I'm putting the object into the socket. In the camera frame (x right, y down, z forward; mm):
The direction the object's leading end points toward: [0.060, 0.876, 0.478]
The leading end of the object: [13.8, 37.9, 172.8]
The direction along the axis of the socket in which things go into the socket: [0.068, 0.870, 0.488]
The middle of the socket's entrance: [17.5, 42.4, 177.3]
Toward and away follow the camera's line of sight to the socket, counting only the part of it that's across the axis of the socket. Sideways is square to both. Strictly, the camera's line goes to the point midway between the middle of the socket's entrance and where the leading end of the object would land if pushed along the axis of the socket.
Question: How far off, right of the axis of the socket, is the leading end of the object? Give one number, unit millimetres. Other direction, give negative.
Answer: -3.1
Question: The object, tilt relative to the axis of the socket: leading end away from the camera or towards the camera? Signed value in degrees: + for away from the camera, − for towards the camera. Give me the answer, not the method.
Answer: -1
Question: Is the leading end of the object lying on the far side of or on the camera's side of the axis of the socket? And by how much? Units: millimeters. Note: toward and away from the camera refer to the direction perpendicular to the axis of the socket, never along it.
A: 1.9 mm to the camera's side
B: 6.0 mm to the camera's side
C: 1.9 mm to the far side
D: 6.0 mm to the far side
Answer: A
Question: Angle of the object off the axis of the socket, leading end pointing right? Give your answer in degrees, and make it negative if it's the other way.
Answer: 0
